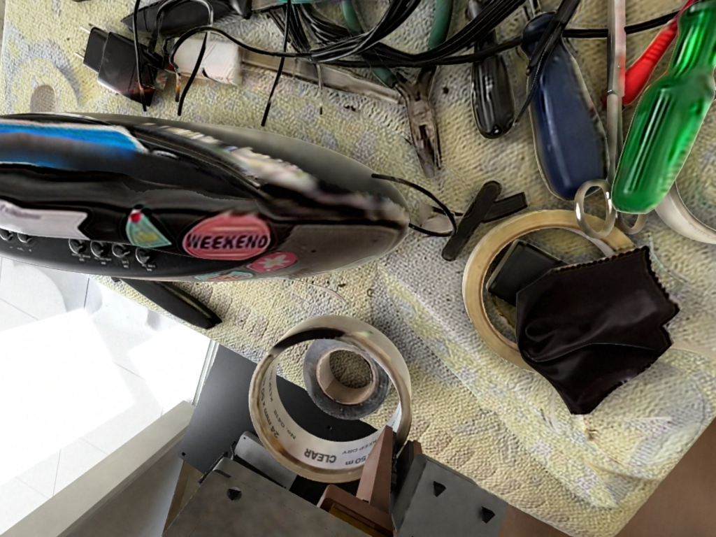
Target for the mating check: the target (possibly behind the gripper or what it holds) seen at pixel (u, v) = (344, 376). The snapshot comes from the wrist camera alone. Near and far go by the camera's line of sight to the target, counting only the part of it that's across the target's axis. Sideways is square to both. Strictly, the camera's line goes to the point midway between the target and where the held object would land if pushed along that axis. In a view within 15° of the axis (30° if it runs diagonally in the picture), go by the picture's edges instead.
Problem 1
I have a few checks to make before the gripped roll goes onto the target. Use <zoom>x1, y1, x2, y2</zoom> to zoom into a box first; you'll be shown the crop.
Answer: <zoom>180, 250, 390, 460</zoom>
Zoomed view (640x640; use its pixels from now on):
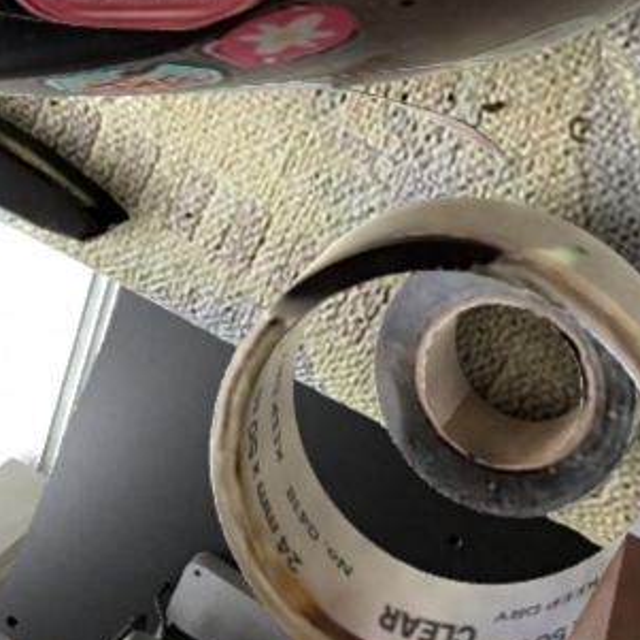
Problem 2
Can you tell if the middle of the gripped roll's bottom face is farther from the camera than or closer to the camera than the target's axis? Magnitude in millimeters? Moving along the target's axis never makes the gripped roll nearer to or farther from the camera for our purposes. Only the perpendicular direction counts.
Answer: 12.6 mm closer
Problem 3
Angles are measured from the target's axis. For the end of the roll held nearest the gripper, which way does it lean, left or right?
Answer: right
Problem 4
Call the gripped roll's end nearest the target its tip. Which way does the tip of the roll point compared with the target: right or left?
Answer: Left
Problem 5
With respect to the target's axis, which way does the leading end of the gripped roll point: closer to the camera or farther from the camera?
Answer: Farther
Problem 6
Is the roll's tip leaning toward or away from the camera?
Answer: It's leaning away from the camera.
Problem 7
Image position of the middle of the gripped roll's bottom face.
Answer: (479, 406)
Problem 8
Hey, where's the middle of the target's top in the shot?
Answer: (501, 385)
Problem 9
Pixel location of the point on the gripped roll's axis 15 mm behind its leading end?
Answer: (466, 443)
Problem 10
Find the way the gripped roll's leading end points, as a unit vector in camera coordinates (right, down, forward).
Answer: [0.12, -0.14, 0.98]
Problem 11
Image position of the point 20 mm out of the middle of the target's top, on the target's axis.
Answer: (476, 428)
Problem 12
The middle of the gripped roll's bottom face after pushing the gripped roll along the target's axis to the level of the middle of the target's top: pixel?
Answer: (518, 342)
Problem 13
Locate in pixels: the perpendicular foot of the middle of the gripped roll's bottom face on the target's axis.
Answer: (461, 455)
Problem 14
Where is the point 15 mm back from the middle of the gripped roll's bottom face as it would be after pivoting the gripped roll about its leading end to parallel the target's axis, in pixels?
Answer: (456, 444)
